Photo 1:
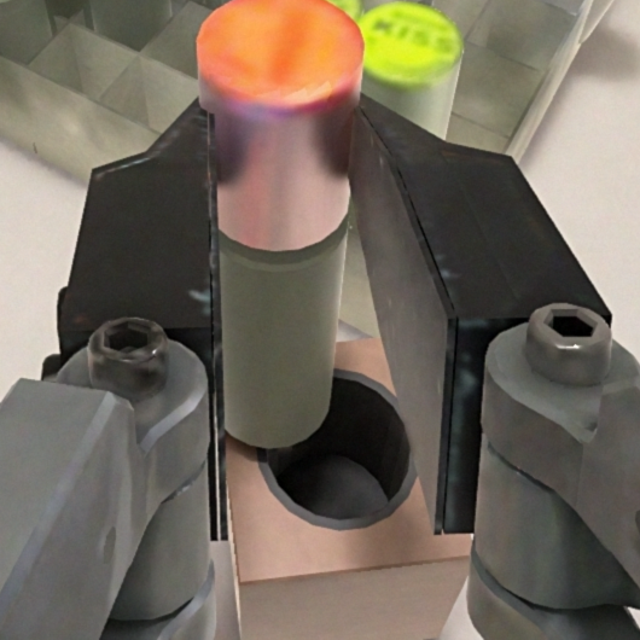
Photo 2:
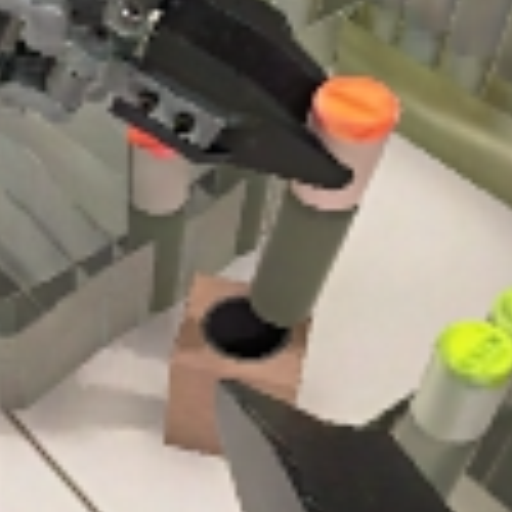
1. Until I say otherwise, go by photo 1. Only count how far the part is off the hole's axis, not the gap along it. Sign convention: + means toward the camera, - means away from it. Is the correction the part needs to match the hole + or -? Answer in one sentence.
The correction is +.

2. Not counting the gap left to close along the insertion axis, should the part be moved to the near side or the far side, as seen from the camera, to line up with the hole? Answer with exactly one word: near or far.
near

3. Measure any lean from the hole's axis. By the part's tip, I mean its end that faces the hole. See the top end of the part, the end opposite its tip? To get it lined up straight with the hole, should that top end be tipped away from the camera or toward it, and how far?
Toward the camera, 6 degrees.

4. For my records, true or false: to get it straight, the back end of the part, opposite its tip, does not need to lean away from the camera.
True

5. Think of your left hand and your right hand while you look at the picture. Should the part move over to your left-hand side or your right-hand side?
It should move over to the right-hand side.
